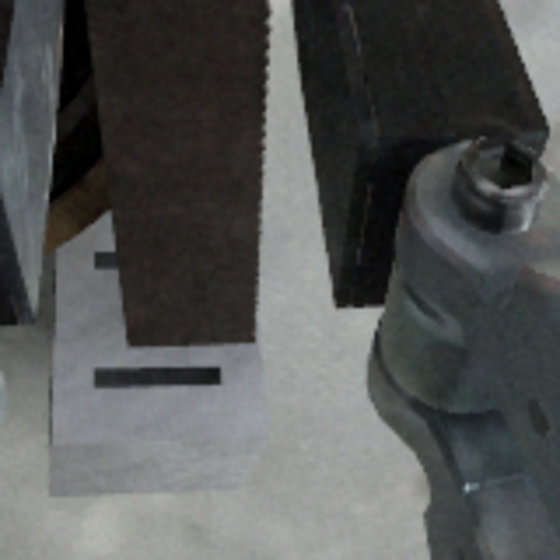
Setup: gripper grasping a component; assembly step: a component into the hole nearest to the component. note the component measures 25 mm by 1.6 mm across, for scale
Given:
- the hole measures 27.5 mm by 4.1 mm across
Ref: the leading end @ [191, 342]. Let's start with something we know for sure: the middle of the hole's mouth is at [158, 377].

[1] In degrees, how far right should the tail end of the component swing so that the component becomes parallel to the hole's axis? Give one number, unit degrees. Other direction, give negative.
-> 10.2
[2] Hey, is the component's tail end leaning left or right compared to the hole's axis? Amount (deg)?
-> Left, 10.2°
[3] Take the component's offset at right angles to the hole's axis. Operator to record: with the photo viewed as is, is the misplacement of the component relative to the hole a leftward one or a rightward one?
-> Rightward
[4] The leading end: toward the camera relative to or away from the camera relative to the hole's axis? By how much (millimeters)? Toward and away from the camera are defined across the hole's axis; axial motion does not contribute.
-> Toward, 0.1 mm
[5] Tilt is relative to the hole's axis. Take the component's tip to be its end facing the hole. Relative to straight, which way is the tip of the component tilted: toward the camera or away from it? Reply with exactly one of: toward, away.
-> toward
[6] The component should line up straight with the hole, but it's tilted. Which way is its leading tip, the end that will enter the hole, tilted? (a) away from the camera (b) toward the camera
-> b
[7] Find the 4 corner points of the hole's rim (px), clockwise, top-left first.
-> [94, 368], [220, 366], [222, 385], [93, 387]
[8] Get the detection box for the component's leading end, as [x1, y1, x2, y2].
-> [127, 336, 256, 348]
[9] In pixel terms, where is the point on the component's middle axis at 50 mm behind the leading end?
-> [185, 173]
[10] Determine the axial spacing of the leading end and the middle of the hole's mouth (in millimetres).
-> 23.9 mm
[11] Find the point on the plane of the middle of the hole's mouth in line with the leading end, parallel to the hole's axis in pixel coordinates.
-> [178, 383]
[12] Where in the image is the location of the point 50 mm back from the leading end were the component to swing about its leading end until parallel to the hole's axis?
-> [230, 220]
